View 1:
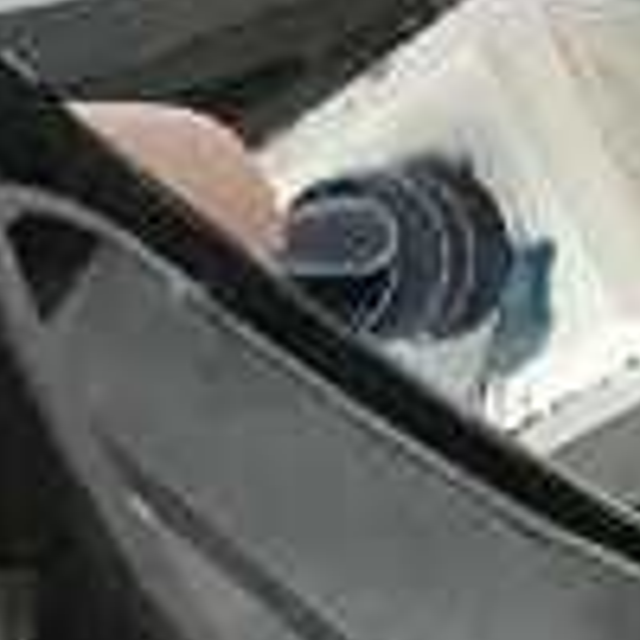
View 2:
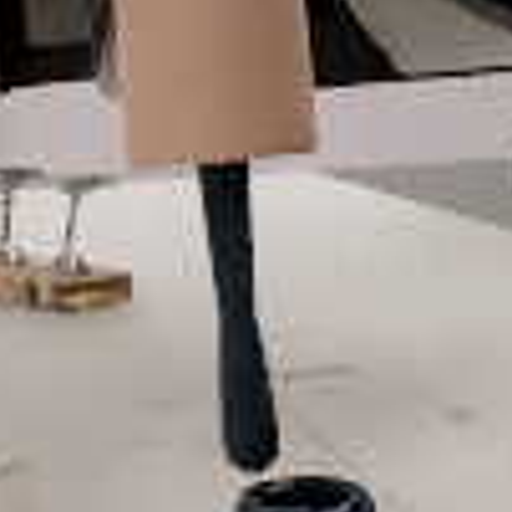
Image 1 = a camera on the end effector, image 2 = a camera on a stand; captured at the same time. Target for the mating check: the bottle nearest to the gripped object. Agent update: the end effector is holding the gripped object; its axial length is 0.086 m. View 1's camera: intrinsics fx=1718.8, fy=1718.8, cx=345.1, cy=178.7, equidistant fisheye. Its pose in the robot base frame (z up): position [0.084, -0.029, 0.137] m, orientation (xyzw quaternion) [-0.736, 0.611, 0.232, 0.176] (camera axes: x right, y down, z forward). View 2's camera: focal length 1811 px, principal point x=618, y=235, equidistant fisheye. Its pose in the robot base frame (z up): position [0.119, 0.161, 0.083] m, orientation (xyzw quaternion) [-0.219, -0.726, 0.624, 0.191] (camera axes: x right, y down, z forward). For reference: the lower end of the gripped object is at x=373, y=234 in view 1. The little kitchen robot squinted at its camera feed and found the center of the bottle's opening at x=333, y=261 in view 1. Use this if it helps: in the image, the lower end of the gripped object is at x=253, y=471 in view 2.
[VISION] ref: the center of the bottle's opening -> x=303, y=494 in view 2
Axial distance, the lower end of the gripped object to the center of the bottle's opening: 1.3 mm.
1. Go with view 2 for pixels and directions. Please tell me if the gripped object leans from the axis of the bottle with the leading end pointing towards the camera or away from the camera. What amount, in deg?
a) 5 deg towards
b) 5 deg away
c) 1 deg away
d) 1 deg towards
a

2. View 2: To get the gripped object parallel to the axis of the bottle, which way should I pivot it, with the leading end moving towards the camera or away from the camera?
Away

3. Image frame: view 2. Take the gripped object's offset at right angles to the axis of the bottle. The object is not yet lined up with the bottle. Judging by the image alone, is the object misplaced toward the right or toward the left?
Toward the left

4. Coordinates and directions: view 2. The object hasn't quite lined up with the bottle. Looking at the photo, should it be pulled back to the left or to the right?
It should be pulled back to the right.

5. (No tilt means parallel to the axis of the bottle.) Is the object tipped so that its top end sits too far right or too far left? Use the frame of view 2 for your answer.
left

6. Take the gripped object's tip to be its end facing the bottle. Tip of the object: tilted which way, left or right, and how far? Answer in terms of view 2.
4° to the right
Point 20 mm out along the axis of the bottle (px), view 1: x=138, y=283
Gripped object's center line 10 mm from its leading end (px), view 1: x=299, y=241
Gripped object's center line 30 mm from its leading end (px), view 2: x=216, y=95
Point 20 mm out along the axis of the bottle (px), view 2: x=295, y=243
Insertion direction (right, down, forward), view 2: [-0.01, 0.99, 0.15]
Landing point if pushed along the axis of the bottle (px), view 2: x=254, y=487
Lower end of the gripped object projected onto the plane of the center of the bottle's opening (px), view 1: x=384, y=233

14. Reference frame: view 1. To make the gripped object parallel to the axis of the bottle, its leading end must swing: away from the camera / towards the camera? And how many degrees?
Towards, 6 deg

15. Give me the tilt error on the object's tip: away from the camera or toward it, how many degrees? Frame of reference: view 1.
Away from the camera, 6°
